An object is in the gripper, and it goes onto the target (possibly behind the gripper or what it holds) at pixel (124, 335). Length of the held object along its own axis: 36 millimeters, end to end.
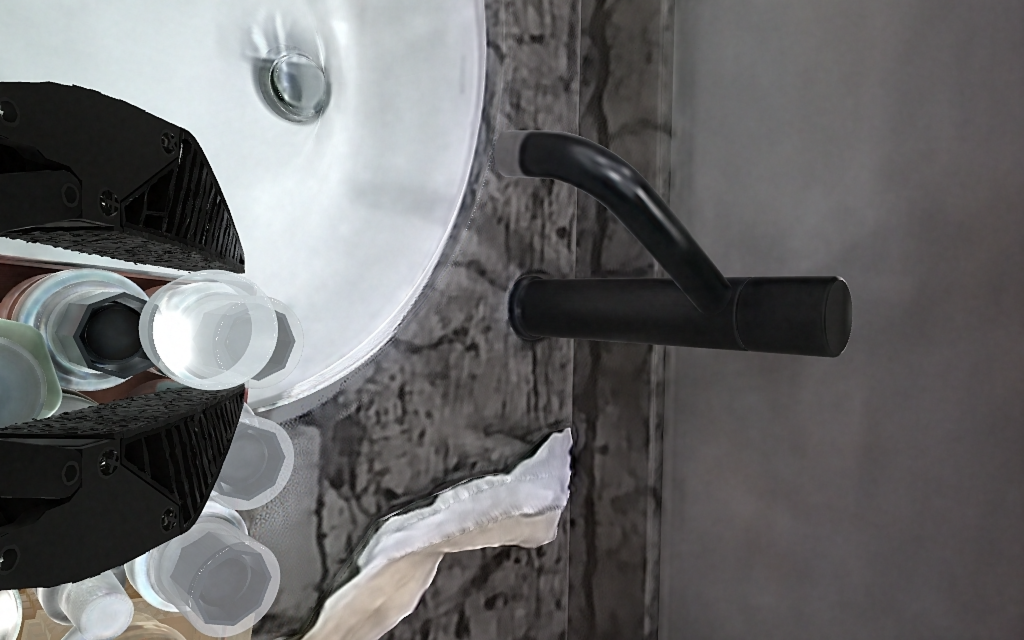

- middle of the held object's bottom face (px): (197, 328)
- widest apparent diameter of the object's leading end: 113 px
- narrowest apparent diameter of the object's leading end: 103 px
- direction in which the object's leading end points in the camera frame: [-0.54, 0.00, 0.84]
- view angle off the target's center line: 14°
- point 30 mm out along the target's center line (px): (155, 342)

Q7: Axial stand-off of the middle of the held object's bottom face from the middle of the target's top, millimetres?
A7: Unclear when looking along the axis: probably 5 to 28 mm. A look from the side would help.
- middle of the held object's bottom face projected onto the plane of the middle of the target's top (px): (184, 326)
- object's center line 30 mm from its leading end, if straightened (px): (237, 333)

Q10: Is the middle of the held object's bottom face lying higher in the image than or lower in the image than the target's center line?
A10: higher

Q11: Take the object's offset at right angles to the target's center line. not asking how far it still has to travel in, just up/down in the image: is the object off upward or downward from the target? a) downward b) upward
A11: b

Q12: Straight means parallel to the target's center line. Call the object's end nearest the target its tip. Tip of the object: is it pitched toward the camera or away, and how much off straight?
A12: Away, 12°

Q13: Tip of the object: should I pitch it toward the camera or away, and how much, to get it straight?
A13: Toward, 12°

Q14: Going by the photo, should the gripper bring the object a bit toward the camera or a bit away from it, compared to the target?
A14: A bit toward the camera, 16 mm.
